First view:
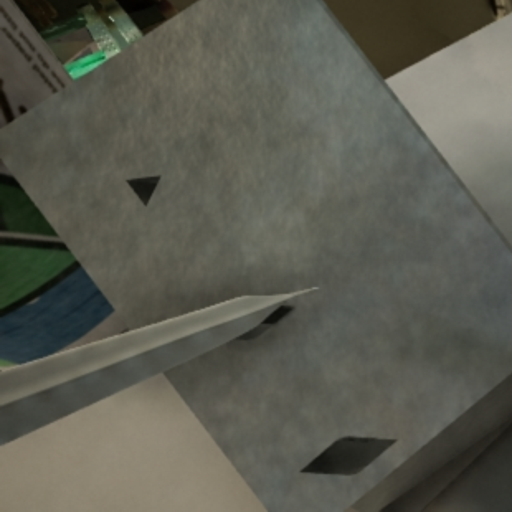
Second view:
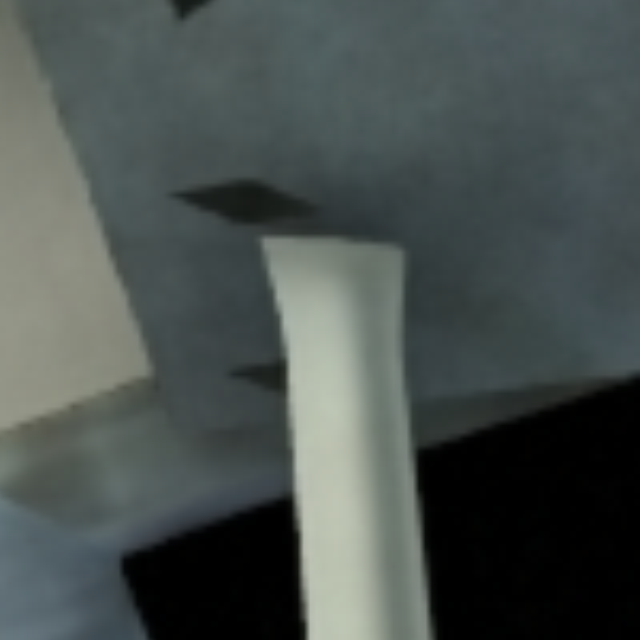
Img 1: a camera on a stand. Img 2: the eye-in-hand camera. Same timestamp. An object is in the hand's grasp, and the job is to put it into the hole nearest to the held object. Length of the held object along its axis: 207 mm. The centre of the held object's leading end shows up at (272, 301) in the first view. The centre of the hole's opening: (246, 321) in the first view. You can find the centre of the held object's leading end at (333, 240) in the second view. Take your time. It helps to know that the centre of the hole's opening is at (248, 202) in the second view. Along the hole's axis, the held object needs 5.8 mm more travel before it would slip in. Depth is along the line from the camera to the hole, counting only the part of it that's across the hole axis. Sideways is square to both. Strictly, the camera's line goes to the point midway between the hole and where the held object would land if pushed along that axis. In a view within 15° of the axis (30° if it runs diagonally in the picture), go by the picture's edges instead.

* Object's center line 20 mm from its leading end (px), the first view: (182, 335)
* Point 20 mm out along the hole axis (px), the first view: (156, 358)
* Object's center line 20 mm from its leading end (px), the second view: (350, 403)
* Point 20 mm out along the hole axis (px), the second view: (263, 360)
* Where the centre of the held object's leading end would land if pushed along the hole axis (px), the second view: (328, 196)
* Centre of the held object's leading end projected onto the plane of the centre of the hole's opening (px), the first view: (289, 295)
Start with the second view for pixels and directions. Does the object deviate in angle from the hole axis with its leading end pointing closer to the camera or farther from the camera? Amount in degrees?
0.4° farther
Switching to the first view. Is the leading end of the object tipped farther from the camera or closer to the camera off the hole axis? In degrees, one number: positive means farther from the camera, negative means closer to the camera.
-0.7
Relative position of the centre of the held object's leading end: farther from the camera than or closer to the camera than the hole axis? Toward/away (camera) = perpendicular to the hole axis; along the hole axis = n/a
Closer
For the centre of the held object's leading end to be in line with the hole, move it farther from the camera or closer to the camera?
Farther
